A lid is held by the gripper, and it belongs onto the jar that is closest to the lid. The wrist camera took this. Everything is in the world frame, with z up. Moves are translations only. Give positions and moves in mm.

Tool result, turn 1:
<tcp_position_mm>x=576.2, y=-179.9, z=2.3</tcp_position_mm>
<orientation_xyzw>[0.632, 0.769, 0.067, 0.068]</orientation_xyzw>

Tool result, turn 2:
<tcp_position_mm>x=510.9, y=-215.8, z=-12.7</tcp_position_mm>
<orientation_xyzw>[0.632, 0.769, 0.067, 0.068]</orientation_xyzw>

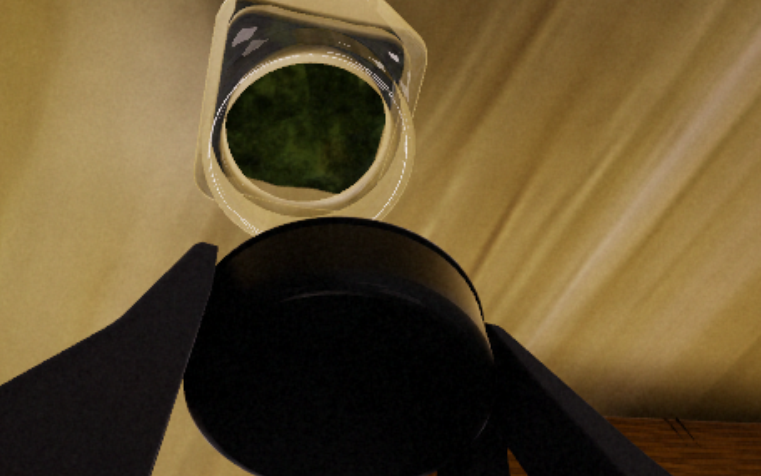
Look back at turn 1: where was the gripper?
x=576.2, y=-179.9, z=2.3
